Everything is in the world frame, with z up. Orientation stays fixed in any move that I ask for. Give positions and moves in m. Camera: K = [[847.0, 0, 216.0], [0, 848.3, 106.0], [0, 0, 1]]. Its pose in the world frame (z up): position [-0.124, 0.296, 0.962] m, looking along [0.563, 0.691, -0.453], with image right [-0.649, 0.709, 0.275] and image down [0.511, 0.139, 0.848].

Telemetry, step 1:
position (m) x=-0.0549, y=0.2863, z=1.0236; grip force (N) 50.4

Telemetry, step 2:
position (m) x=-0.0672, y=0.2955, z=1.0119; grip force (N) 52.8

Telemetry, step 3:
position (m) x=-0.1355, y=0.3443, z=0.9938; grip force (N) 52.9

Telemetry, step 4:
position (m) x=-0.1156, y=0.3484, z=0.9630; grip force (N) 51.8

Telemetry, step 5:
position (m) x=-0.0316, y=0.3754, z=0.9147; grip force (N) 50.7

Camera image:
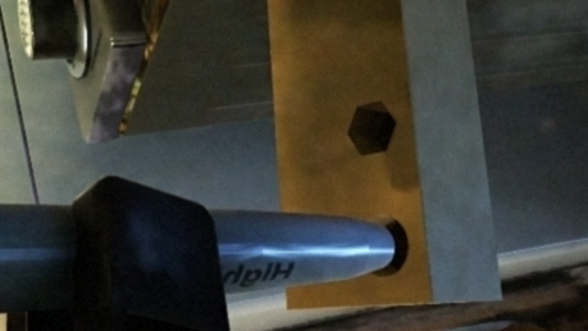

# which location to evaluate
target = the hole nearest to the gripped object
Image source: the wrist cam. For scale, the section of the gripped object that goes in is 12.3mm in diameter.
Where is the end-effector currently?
x=-0.0316, y=0.3754, z=0.9147
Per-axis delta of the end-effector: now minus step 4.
x=0.0840, y=0.0270, z=-0.0483
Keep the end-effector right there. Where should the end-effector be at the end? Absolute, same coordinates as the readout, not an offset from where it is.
x=-0.0316, y=0.3754, z=0.9147
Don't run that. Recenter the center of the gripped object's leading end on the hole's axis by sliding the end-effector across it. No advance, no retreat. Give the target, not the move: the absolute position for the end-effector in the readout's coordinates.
x=-0.0252, y=0.3754, z=0.9113
